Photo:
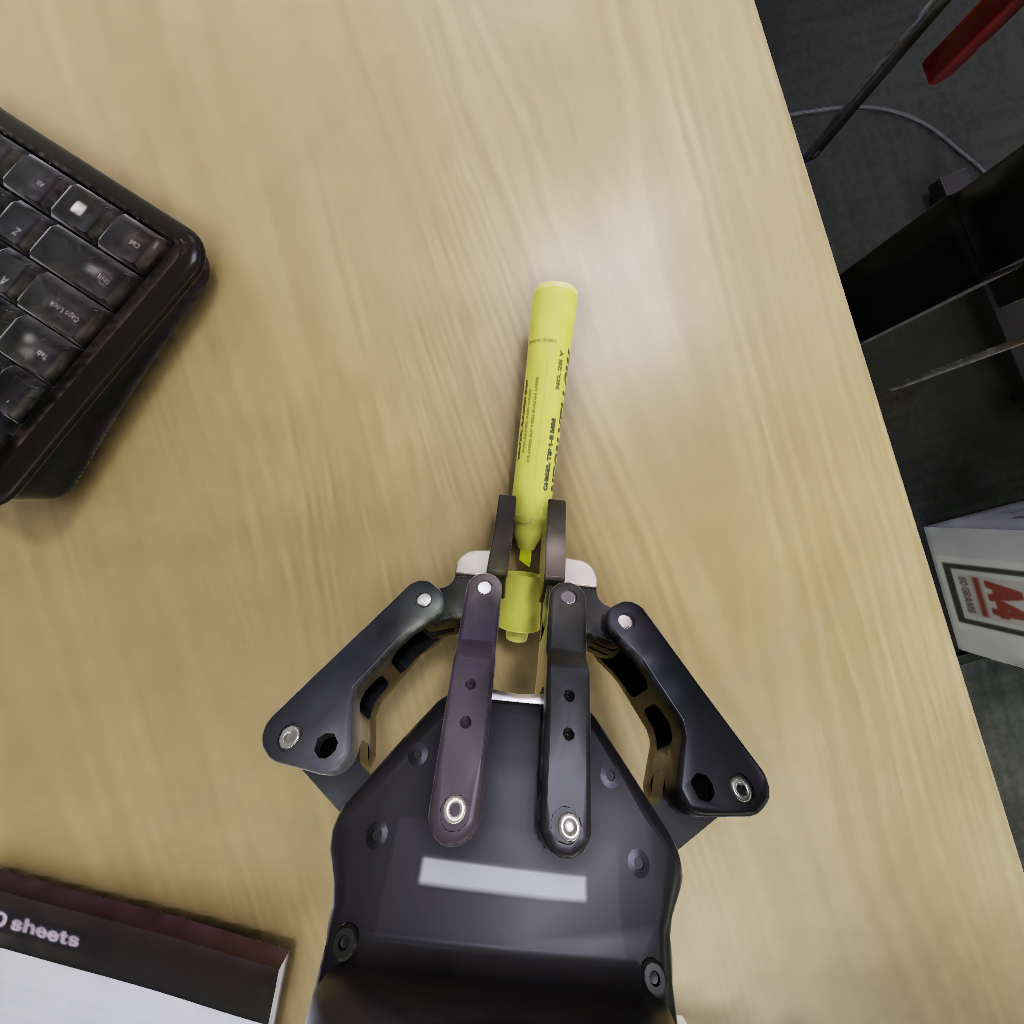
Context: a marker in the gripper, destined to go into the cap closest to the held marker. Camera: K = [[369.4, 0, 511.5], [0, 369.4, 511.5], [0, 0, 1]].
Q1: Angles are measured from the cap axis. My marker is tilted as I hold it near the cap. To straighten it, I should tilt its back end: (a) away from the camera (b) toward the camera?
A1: a

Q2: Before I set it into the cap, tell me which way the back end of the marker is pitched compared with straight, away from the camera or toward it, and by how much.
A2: Toward the camera by 7.6°
